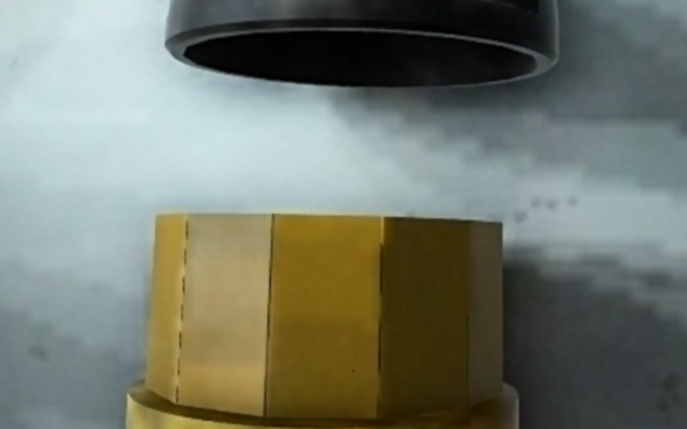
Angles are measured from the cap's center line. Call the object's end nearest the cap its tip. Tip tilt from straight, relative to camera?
3° away from the camera.

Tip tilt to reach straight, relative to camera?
3° toward the camera.

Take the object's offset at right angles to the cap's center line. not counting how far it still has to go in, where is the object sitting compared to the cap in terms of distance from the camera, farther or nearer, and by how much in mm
farther, 2.5 mm

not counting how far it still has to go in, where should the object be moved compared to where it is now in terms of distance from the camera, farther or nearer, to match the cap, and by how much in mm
nearer, 2.5 mm

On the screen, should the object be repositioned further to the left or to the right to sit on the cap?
It should be repositioned further to the right.

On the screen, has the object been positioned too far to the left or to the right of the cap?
It has been positioned too far to the left.

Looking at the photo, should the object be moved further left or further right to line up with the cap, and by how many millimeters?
Further right, 3.5 mm
